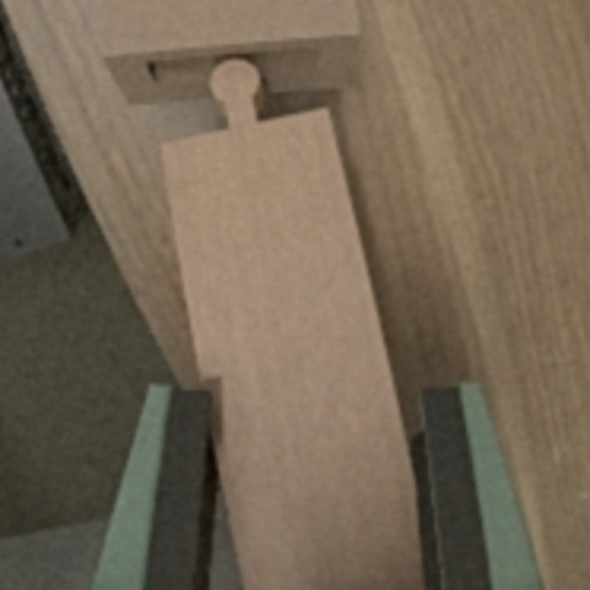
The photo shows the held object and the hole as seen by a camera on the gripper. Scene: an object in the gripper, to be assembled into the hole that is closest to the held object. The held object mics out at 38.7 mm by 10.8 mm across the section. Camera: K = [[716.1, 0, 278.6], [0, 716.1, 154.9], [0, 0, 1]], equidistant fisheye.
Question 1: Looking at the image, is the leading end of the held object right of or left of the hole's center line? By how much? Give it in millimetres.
0 mm

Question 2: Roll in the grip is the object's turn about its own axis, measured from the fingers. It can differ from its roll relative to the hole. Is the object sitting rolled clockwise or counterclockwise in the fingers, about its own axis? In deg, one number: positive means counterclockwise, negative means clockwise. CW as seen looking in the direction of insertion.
2

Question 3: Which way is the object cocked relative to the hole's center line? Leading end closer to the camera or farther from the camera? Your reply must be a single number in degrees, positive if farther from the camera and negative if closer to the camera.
1

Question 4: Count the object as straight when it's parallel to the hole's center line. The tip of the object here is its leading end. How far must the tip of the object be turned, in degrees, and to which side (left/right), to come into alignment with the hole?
7 degrees, right
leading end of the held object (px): (233, 68)
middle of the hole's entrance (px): (234, 65)
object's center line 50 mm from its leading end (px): (274, 272)
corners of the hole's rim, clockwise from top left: (145, 61), (319, 46), (318, 70), (155, 84)
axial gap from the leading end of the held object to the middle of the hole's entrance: 1 mm
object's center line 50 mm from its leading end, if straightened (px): (248, 276)
